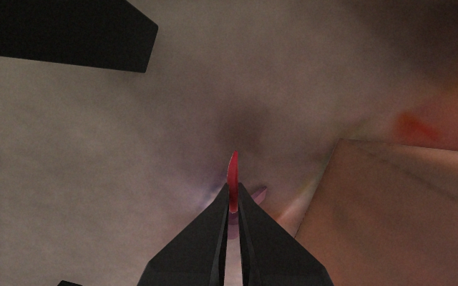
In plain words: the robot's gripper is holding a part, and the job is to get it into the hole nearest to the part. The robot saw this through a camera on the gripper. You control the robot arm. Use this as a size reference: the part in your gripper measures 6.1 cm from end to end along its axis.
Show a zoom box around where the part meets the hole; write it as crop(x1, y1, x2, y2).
crop(210, 160, 310, 260)
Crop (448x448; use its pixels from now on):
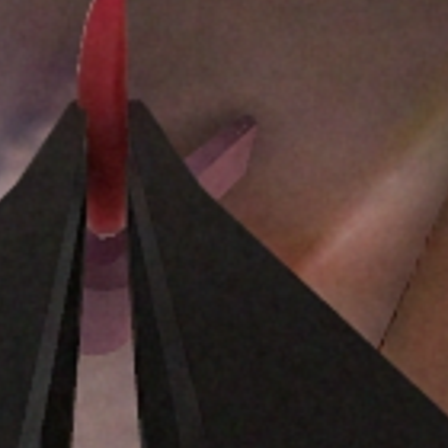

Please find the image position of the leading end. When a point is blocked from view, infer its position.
(105, 229)

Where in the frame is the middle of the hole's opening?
(99, 242)

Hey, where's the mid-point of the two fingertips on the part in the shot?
(106, 126)

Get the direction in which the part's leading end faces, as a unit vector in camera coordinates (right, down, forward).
[0.01, 0.90, 0.44]

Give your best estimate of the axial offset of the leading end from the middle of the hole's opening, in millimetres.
9.9

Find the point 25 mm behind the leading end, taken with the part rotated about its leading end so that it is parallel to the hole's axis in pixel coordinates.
(121, 128)

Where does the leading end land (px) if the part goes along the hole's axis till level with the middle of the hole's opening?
(100, 264)

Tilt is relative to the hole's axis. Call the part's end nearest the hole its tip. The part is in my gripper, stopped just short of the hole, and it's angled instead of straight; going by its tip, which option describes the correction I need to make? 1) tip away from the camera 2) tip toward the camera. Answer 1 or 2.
2

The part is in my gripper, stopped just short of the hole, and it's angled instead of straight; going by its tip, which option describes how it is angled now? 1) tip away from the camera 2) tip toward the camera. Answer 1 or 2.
1

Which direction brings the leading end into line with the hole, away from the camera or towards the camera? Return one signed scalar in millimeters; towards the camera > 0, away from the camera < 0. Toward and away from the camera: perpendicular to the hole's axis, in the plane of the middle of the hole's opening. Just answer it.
-5.0

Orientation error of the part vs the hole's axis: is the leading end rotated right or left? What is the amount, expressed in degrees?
6.0° right

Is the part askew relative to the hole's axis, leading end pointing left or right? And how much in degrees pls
6.0° right
